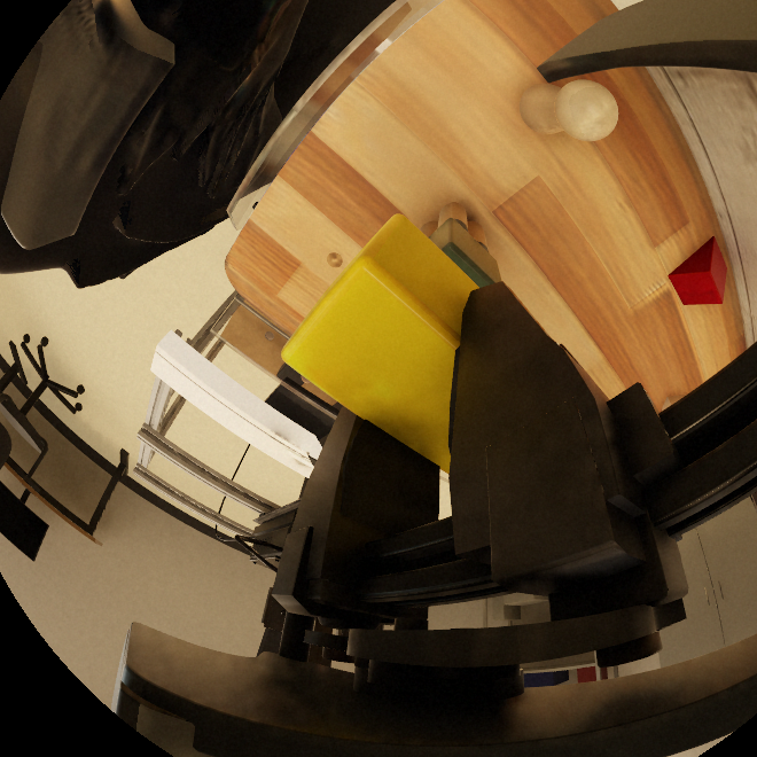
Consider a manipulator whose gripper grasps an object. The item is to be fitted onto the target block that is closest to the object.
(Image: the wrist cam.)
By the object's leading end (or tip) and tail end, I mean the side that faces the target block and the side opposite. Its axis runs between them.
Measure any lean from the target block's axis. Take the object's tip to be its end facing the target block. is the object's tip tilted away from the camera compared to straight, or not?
yes
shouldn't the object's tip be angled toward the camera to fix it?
yes
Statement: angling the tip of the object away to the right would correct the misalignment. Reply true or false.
false
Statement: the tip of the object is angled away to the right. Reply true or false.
true
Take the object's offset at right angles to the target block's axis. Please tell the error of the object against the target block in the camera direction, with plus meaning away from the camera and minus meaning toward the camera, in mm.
-8.7 mm
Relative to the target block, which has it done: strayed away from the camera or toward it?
toward
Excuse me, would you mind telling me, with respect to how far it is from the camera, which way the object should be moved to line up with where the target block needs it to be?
Farther from the camera
